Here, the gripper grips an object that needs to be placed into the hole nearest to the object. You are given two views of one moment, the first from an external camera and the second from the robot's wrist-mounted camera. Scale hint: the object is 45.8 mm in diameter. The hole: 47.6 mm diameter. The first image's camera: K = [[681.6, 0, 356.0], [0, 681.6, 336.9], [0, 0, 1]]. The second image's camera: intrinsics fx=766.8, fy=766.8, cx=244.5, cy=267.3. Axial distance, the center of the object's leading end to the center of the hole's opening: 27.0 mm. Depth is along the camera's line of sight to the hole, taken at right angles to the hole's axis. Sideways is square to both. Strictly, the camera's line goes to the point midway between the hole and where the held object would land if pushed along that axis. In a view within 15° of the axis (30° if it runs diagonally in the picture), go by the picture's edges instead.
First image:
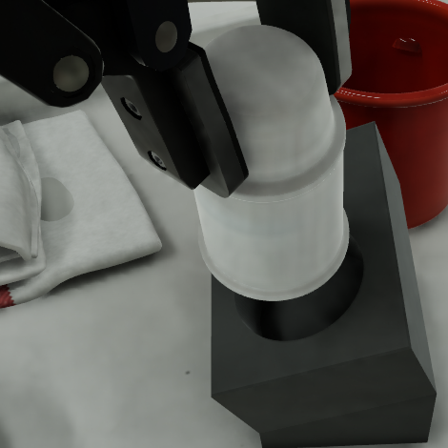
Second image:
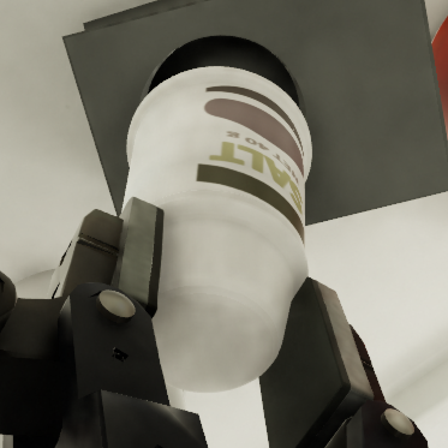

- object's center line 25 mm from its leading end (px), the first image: (269, 186)
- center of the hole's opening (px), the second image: (222, 123)
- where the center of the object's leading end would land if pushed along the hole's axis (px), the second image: (220, 136)

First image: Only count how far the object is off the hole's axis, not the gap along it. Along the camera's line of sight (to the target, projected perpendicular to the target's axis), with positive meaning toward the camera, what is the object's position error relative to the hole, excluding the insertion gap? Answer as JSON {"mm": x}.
{"mm": 3}

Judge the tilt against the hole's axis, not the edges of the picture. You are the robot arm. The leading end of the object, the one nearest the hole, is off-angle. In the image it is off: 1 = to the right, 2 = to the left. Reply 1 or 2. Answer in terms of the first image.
2

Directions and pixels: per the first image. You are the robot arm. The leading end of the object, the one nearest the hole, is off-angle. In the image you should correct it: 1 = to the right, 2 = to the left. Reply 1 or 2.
1
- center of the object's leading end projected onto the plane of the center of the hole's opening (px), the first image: (306, 279)
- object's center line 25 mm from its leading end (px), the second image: (214, 208)

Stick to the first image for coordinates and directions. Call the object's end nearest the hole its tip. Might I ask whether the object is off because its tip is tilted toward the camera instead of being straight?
No
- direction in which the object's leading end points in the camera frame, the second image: [0.02, -0.63, 0.77]
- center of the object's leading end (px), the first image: (274, 234)
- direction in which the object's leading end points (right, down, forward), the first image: [-0.06, 0.38, 0.92]
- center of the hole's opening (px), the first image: (297, 278)
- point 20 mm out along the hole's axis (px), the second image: (221, 133)
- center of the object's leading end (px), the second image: (219, 151)
